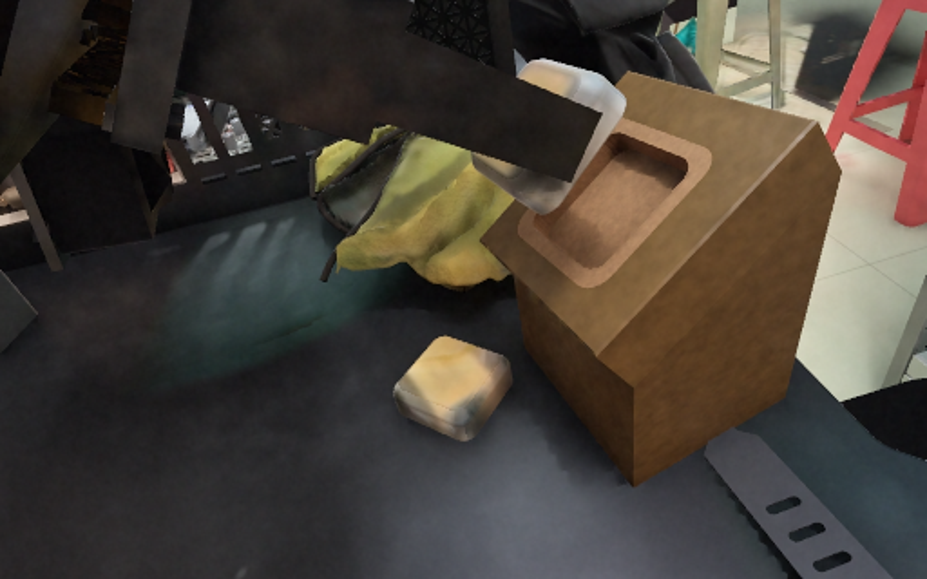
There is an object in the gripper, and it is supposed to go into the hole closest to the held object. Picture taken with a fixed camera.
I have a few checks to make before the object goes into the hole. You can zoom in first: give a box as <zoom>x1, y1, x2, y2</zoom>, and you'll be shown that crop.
<zoom>340, 70, 700, 430</zoom>
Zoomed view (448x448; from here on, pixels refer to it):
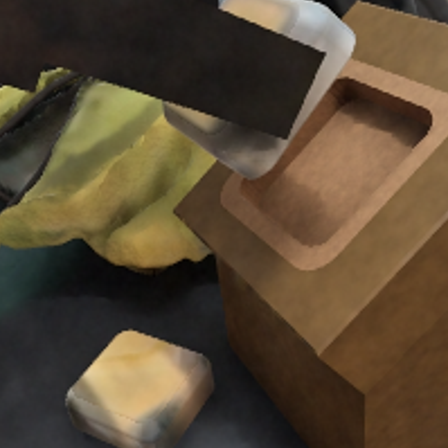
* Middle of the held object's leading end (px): x=268, y=92
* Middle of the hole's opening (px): x=327, y=156
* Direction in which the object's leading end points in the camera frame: [0.75, 0.38, 0.55]
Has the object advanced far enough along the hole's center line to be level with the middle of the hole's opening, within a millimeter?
No
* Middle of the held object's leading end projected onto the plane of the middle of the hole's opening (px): x=323, y=153
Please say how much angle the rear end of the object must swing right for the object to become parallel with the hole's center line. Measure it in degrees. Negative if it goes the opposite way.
+8
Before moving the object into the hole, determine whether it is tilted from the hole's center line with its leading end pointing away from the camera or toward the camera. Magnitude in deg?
Away, 1°
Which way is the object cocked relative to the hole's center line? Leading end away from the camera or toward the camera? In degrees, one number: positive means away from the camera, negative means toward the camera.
+1
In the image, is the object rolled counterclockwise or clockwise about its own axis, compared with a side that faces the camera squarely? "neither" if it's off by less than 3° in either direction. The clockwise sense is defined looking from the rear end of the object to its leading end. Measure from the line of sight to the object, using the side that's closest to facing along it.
Counterclockwise
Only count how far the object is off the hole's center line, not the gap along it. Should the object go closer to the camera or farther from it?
Closer
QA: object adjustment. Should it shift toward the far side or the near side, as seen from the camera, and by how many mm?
Near side, 1.6 mm
